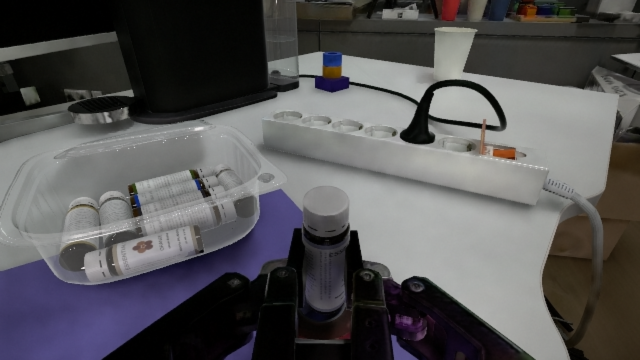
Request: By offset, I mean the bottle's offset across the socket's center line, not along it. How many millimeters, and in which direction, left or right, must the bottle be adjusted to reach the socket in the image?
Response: 2.3 mm, left

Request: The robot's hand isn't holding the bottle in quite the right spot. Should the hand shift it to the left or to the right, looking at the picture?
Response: It should shift it to the left.

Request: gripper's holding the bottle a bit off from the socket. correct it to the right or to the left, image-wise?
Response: to the left

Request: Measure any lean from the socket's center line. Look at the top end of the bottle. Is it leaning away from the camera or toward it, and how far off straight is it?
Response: Toward the camera, 7 degrees

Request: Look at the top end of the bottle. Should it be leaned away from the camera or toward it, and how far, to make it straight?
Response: Away from the camera, 7 degrees

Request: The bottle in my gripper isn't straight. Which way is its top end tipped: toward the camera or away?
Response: Toward the camera.
